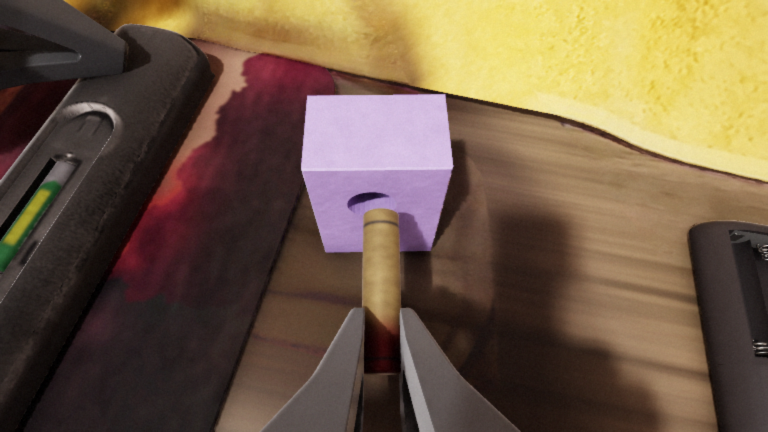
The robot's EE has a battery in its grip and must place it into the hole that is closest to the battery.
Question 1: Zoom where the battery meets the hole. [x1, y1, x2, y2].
[260, 130, 510, 380]
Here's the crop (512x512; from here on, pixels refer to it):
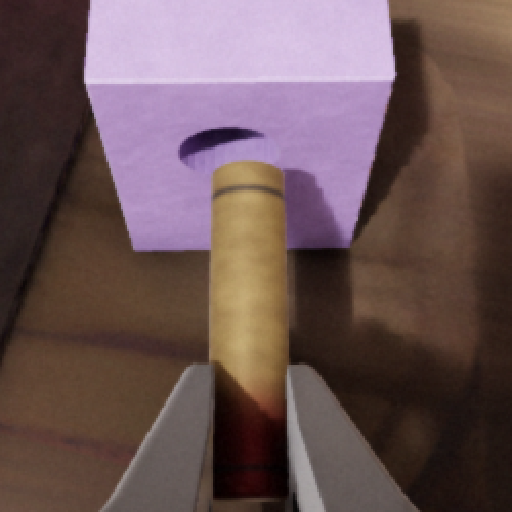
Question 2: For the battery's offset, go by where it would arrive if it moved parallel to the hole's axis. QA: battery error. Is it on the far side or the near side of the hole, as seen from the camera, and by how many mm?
Near side, 9.9 mm
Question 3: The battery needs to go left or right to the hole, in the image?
Left
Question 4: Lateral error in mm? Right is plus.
2.7 mm
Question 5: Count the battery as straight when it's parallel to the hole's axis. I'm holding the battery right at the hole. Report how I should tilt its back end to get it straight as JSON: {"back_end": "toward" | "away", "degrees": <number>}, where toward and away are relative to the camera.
{"back_end": "toward", "degrees": 4}
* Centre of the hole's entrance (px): (229, 153)
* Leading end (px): (247, 166)
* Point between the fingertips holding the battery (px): (249, 401)
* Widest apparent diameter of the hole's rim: 101 px
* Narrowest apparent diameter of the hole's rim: 49 px
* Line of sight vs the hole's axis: 61 deg
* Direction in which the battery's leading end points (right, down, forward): [-0.01, -0.91, 0.40]
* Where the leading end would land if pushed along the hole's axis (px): (246, 120)
